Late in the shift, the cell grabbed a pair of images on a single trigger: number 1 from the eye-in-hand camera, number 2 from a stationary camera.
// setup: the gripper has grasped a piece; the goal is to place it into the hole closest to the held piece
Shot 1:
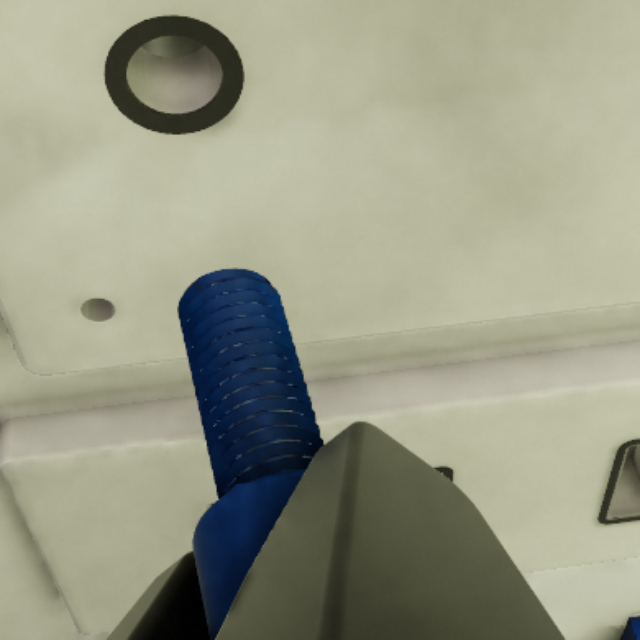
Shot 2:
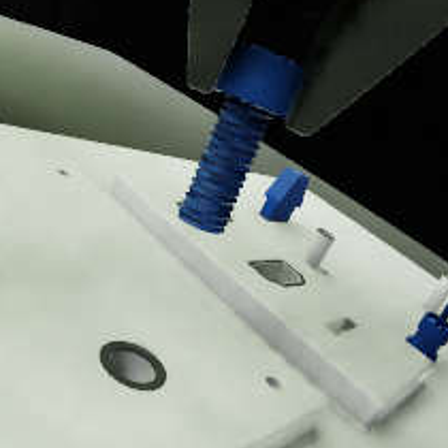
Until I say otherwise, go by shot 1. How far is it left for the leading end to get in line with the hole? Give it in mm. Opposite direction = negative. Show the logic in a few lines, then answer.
Leading end at (229, 304), hole at (174, 77)
Gap along the axis ≈ 28.0 mm
Pushed straight in, it lands at (207, 91)
Its miss has a component of 31.1 px right
Scale that way ≈ 10.79 px/mm
Offset = 31.1 / 10.79 = 2.9 mm
=> 2.9

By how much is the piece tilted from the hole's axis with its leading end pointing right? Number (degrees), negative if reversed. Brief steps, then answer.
Leading end at (229, 304)
10 mm back along its center line: (254, 403)
If it were straight, that would be at (239, 403)
The difference has a component of 15.2 px right
At about 13.75 px/mm, that's 15.2 / 13.75 = 1.1 mm
Its rear end leans asin(1.1 / 10) = 6° that way, so its leading end points left
=> -6

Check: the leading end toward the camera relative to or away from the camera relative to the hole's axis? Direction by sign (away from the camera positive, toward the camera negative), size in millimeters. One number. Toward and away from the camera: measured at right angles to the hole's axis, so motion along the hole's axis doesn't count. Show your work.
Shot 1: leading end at (229, 304), hole at (174, 77)
Shot 2: leading end at (200, 223), hole at (133, 364)
Let g be the gap along the axis, d the offset away from shot 1's camera, and s the offset to the right in shot 1
s ≈ 2.9 mm
In shot 1 it looks 17.1 mm out along the axis: 0.56 g + 0.83 d - 0.02 s = 17.1
In shot 2 it looks 24.5 mm out along the axis: 0.81 g + 0.46 d + 0.37 s = 24.5
Solving: g = 27.9 mm, d = 1.9 mm
=> 1.9
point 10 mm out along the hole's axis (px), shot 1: (179, 145)
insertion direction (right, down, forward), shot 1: [-0.15, -0.78, 0.61]
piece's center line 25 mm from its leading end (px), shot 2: (261, 76)
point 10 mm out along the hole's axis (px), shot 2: (156, 322)
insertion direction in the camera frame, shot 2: [-0.42, 0.87, 0.25]
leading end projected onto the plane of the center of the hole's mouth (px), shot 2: (132, 353)
